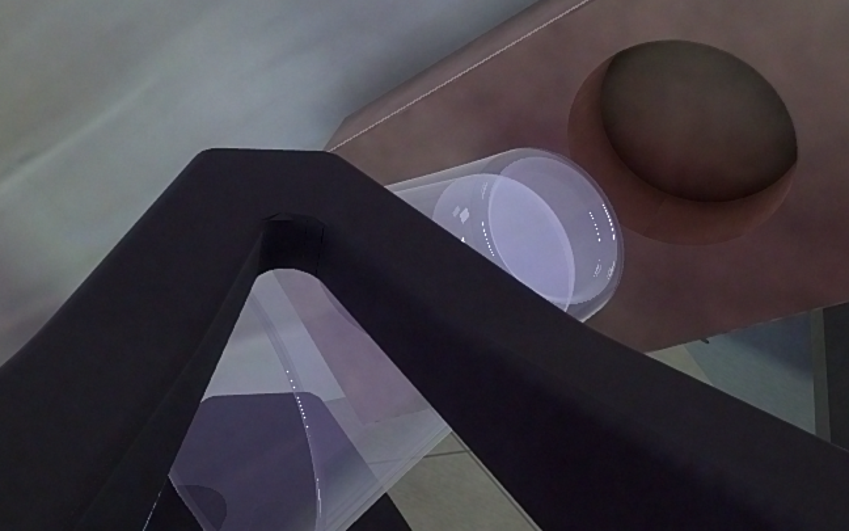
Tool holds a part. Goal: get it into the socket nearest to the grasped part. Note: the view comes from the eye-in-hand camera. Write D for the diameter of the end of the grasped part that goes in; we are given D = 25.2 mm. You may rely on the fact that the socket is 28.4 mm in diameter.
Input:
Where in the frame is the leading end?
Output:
(548, 230)
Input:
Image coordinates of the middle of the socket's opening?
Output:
(674, 146)
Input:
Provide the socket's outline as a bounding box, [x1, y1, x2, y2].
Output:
[567, 39, 797, 245]
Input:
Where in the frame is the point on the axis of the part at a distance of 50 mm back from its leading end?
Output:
(246, 385)
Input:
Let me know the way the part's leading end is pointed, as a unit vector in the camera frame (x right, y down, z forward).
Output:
[0.74, -0.21, 0.64]
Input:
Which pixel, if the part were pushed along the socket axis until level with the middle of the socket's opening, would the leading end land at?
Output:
(569, 205)
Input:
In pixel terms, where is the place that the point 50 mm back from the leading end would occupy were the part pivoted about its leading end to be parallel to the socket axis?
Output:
(347, 467)
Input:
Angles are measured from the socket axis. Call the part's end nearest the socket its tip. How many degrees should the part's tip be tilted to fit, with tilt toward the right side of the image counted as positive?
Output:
-15°
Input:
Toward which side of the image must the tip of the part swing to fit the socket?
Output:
Left
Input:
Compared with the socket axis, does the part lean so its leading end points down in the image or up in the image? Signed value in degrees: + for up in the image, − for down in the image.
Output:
-2
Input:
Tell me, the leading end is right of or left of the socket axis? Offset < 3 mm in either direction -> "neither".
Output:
Left
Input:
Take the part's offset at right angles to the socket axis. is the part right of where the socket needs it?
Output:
no
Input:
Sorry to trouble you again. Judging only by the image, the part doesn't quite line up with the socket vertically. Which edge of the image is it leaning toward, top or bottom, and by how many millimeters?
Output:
Bottom, 12 mm
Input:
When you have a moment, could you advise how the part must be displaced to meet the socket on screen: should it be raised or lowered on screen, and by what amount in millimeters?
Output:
Raised, 12 mm
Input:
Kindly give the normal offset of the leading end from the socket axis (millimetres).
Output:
18 mm
